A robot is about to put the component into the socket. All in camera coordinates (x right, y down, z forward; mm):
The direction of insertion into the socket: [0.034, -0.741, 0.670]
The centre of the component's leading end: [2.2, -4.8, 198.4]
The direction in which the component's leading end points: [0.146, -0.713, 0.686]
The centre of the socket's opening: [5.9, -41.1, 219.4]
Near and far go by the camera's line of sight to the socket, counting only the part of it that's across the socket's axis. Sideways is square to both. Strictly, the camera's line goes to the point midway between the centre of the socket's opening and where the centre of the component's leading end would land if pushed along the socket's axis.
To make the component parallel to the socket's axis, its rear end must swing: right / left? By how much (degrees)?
6° right
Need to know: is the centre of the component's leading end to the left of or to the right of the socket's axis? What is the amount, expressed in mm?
2 mm left
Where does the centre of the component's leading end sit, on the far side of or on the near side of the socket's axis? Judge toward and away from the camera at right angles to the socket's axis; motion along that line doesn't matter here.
far side
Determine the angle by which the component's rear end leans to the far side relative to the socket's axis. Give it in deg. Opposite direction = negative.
-2
